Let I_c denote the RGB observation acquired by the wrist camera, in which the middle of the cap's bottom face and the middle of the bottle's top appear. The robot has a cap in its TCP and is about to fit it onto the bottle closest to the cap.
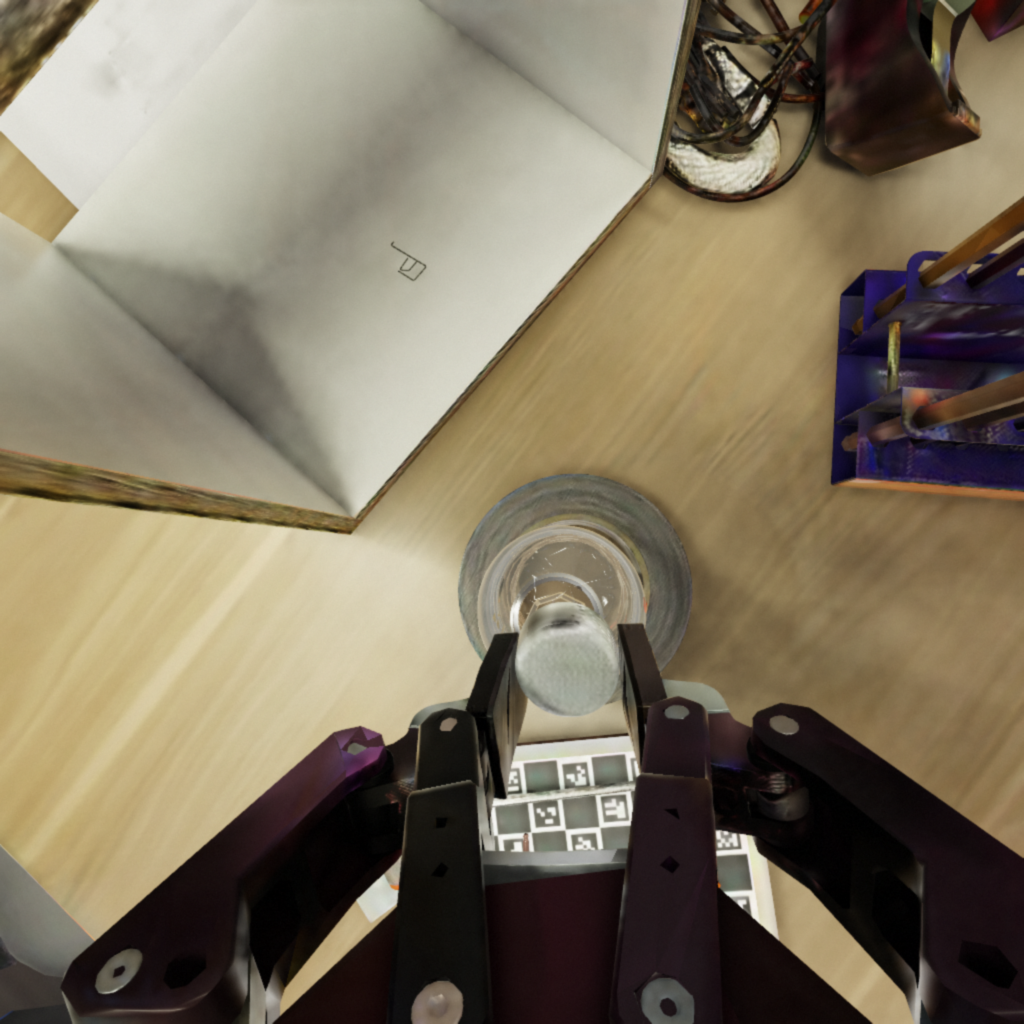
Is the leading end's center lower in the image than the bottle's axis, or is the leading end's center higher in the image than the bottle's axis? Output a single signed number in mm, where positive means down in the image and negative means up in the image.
+2.5
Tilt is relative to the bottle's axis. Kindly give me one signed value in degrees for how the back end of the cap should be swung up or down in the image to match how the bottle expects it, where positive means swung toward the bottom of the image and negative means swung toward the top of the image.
-20°
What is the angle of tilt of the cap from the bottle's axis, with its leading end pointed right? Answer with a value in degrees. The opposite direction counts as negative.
+1
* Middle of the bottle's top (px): (558, 628)
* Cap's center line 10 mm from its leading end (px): (565, 667)
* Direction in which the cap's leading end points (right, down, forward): [0.12, -0.27, 0.96]
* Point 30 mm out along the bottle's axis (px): (555, 641)
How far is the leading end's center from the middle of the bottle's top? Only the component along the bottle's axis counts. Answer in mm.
Can't tell exactly when looking along the axis: about 21 to 41 mm. A side view would help.
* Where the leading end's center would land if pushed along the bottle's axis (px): (568, 637)
